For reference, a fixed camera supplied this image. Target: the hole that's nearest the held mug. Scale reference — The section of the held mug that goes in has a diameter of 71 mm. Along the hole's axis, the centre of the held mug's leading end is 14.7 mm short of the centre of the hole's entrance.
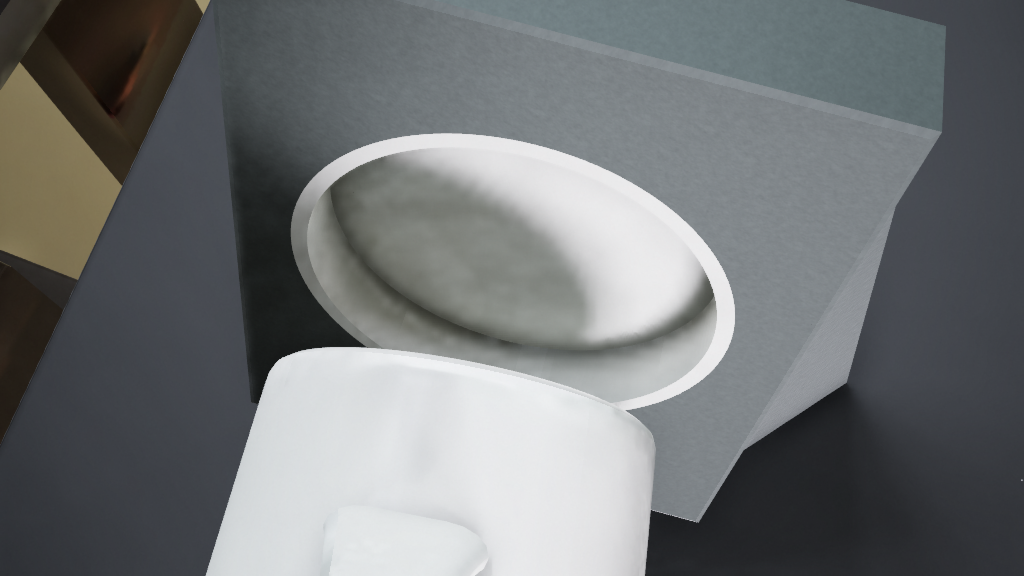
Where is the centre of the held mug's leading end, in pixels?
[464, 402]

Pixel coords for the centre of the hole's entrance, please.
[507, 292]

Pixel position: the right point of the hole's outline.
[707, 350]

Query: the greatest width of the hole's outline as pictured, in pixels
420 px

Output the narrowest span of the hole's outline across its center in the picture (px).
239 px

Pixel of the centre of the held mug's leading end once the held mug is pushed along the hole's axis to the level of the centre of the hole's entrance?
[484, 336]

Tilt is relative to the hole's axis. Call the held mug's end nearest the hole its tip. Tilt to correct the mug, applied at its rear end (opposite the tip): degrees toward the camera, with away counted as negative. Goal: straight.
18°

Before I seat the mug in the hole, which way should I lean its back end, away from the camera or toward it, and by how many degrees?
Toward the camera, by 18 degrees.

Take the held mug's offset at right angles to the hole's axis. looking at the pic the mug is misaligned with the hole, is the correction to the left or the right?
to the right

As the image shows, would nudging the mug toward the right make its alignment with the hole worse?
No

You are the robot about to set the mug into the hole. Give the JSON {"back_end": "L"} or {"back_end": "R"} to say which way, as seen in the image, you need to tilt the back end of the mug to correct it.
{"back_end": "L"}

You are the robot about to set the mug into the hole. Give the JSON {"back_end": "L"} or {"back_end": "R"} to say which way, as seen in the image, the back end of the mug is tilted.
{"back_end": "R"}

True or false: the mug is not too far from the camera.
False

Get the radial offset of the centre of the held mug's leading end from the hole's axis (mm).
16.0 mm
